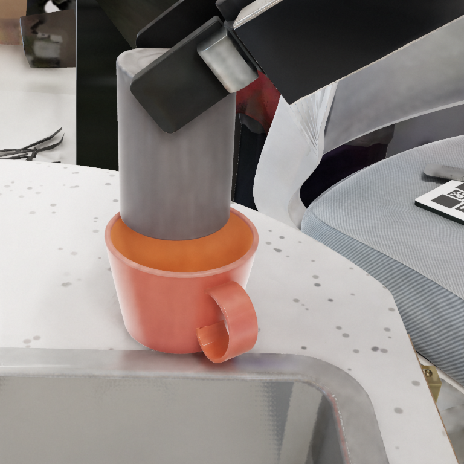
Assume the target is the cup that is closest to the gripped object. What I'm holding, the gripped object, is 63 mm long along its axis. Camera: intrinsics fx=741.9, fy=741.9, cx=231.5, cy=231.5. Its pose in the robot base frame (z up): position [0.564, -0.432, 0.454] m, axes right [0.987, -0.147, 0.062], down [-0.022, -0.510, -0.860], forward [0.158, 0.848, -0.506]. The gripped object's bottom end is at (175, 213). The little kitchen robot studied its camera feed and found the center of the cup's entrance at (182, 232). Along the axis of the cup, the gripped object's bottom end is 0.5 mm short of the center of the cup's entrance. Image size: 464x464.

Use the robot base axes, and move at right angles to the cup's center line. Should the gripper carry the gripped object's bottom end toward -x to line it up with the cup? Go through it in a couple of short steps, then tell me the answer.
Move to the right ≈ 3.0 mm, along [0.99, -0.10, 0.00]
Move away from the viewer ≈ -13.8 mm, along [0.10, 0.99, 0.00]
x: 3.0 × 0.99 + -13.8 × 0.1 = 1.6 mm
Answer: no
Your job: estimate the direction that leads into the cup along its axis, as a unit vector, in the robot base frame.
[0.00, 0.00, -1.00]
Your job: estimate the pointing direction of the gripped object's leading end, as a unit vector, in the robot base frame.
[0.01, 0.01, -1.00]
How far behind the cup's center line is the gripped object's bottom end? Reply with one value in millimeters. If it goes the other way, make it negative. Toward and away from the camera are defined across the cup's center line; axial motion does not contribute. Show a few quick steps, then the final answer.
Leading end at (175, 213), cup at (182, 232)
Gap along the axis ≈ 0.5 mm
Pushed straight in, it lands at (175, 214)
Its miss has a component of 17.8 px away from the viewer
Scale that way ≈ 1.29 px/mm
Offset = 17.8 / 1.29 = 13.8 mm
Answer: +13.8
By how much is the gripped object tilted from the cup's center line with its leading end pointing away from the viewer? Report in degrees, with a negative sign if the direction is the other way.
+1
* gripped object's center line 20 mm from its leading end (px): (176, 167)
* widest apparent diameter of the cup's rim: 141 px
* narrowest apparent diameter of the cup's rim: 73 px
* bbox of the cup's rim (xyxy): [110, 198, 252, 271]
